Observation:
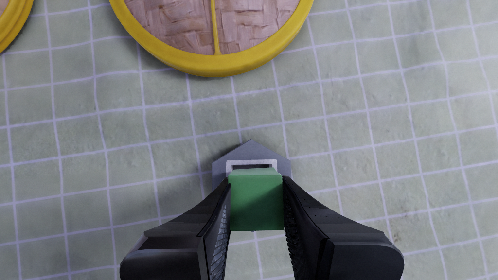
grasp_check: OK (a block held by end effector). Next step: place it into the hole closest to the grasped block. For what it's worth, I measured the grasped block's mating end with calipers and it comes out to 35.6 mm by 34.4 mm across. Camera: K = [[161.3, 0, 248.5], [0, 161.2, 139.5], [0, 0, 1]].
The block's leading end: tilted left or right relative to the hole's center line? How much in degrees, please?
right, 2°
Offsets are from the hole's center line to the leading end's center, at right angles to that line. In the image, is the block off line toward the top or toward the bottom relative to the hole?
Toward the bottom
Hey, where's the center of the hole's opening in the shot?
(252, 185)
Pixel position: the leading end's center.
(254, 188)
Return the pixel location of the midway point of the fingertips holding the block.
(254, 187)
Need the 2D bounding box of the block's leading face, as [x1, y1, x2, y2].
[232, 167, 276, 210]
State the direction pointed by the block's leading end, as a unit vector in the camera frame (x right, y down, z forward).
[0.01, 0.05, 1.00]
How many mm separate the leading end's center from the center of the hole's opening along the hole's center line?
Can't tell exactly when looking along the axis: probably 0 to 15 mm. A side view would settle it.
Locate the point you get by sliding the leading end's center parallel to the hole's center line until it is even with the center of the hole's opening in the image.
(253, 186)
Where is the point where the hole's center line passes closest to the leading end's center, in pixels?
(252, 187)
